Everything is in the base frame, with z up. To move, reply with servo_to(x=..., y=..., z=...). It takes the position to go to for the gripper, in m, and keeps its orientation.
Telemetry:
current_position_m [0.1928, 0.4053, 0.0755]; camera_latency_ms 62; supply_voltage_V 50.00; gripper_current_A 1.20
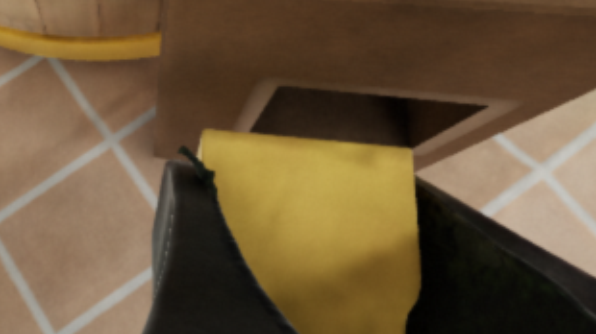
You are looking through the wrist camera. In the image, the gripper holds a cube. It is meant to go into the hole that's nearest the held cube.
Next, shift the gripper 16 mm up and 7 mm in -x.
servo_to(x=0.1858, y=0.4053, z=0.0915)
